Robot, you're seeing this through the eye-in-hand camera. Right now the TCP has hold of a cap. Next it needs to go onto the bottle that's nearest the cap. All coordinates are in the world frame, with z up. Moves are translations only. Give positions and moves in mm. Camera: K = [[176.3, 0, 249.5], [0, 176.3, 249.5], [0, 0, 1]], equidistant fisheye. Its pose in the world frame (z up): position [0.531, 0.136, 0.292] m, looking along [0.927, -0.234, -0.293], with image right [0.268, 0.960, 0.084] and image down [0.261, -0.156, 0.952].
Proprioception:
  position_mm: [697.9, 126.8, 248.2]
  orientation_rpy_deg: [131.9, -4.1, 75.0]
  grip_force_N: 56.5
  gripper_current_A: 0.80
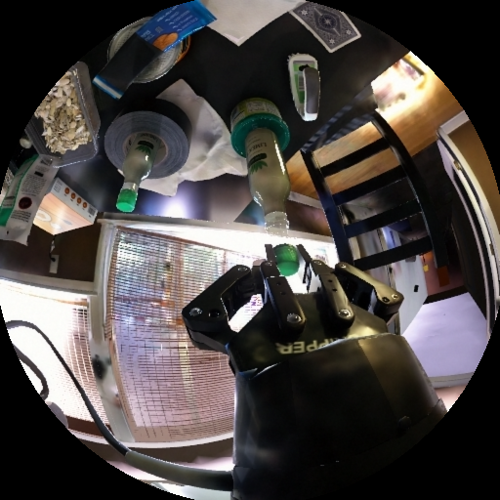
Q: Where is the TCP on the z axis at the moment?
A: 248.2 mm
